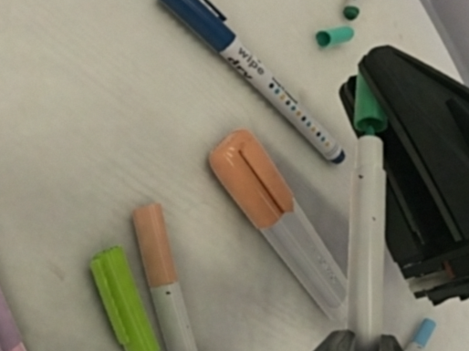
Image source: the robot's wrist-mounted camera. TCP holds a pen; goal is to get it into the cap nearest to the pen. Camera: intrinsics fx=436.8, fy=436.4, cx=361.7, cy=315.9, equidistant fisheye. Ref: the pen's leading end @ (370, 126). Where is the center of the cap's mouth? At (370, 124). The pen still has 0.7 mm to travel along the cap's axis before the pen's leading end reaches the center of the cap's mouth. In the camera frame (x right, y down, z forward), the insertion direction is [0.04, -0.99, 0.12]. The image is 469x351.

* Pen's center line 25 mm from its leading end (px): (368, 188)
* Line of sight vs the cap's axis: 58°
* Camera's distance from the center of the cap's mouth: 16.5 cm
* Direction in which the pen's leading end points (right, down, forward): [0.03, -1.00, 0.06]
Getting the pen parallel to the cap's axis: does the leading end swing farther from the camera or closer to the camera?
Farther
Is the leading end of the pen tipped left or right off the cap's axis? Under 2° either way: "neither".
neither
